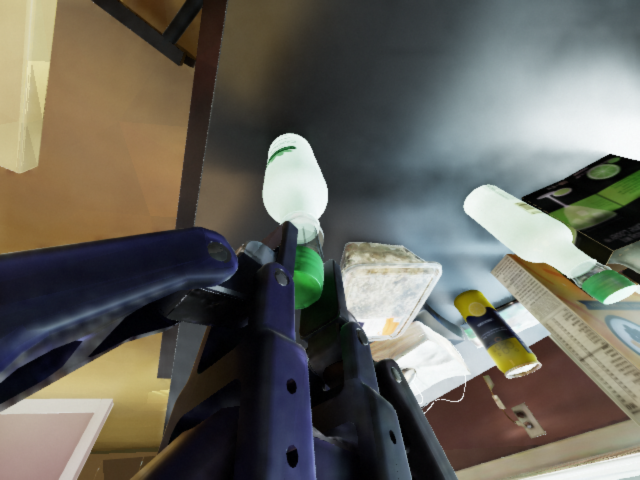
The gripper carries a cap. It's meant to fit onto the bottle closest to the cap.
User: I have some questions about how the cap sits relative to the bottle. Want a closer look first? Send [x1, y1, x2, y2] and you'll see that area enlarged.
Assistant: [240, 220, 340, 320]
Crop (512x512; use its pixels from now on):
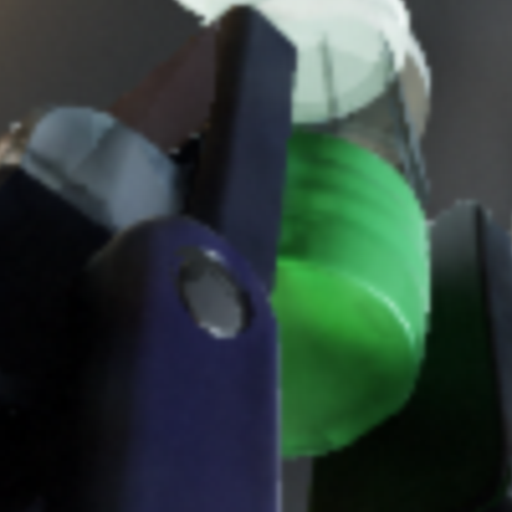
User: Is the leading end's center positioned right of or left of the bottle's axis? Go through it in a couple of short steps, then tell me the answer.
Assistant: Leading end at (293,230), bottle at (326,199)
Gap along the axis ≈ 4.1 mm
Pushed straight on, it lands at (291,201)
Its miss has a component of 36.0 px left
Scale that way ≈ 10.11 px/mm
Offset = 36.0 / 10.11 = 3.6 mm
Answer: Left
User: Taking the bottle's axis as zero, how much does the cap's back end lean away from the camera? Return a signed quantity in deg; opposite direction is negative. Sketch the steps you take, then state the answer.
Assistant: Leading end at (293,230)
10 mm back along its center line: (282,304)
If it were straight, that would be at (299,308)
The difference has a component of 5.3 px closer to the camera
At about 7.61 px/mm, that's 5.3 / 7.61 = 0.7 mm
Its back end leans asin(0.7 / 10) = 4° that way, so its leading end points farther from the camera
Answer: -4
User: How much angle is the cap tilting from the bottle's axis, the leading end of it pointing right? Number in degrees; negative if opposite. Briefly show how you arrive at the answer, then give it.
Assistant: Leading end at (293,230)
10 mm back along its center line: (282,304)
If it were straight, that would be at (299,308)
The difference has a component of 16.5 px left
At about 11.28 px/mm, that's 16.5 / 11.28 = 1.5 mm
Its back end leans asin(1.5 / 10) = 9° that way, so its leading end points right
Answer: +9
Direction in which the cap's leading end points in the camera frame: [0.01, -0.56, 0.83]
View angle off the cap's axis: 41 deg
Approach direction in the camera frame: [-0.14, -0.61, 0.78]
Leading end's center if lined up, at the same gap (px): (330,227)
